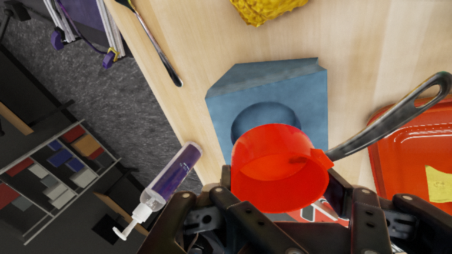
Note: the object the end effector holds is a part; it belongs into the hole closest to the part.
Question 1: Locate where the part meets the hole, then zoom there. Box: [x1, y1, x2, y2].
[210, 80, 350, 220]
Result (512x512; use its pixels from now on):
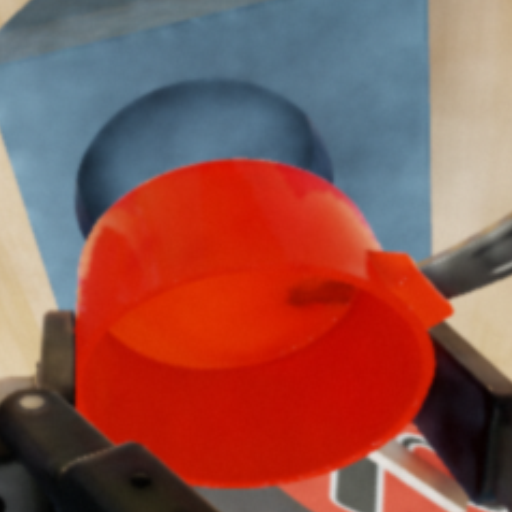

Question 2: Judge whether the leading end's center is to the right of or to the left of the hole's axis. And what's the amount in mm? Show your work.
Leading end at (221, 272), hole at (202, 198)
Gap along the axis ≈ 36.9 mm
Pushed straight in, it lands at (200, 196)
Its miss has a component of 0.9 px to the left
Scale that way ≈ 3.48 px/mm
Offset = 0.9 / 3.48 = 0.3 mm
=> Left, 0.3 mm

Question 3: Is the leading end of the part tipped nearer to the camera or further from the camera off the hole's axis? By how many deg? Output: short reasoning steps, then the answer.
If it were straight, the part would be seen about 38° from end-on
It's seen about 45° from end-on
Its back end leans 45 - 38 = 7° further from the camera, so its leading end points nearer to the camera
=> Nearer, 7°

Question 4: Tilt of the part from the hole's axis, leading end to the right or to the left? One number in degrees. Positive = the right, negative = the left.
3
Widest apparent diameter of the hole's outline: 260 px
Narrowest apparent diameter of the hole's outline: 218 px
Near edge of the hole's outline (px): (170, 84)
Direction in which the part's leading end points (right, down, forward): [0.04, -0.59, 0.81]
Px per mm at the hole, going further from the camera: 2.9
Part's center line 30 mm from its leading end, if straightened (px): (245, 358)
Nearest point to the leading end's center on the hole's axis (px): (223, 275)
